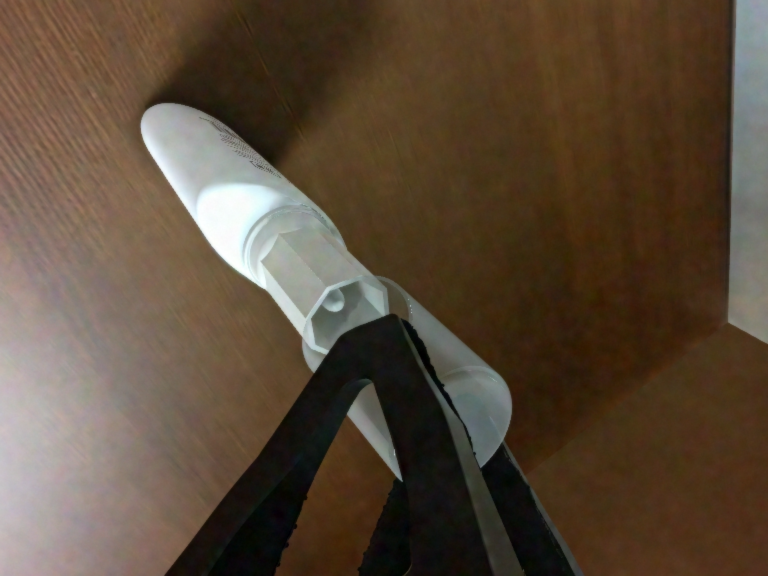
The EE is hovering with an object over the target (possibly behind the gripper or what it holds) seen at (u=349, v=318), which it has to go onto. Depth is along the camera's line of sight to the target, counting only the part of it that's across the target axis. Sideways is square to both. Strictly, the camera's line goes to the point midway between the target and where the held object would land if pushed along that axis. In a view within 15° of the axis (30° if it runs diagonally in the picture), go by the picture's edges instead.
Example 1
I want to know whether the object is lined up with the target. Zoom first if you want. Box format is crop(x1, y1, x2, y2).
crop(260, 230, 440, 410)
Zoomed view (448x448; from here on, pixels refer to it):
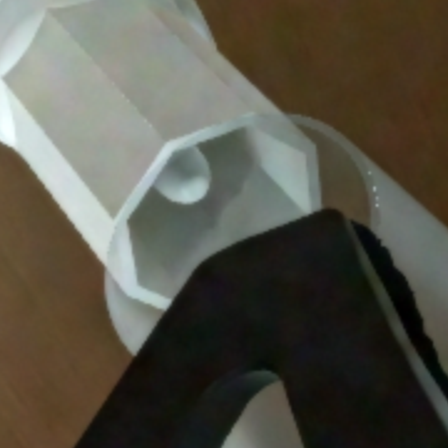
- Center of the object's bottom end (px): (246,251)
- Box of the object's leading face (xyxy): [104, 111, 378, 382]
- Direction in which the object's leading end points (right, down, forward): [-0.46, -0.40, 0.80]
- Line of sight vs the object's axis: 38°
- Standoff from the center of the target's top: 8.0 mm
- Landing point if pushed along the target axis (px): (213,213)
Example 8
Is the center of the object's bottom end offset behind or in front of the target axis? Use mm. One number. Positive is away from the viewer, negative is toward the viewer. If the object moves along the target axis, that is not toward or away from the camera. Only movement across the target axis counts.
-1.5
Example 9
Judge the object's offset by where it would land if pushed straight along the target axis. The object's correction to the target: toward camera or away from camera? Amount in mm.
Away from camera, 1.5 mm.
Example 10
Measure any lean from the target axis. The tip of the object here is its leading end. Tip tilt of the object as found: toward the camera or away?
As found, the tip is tilted 4° away from the camera.
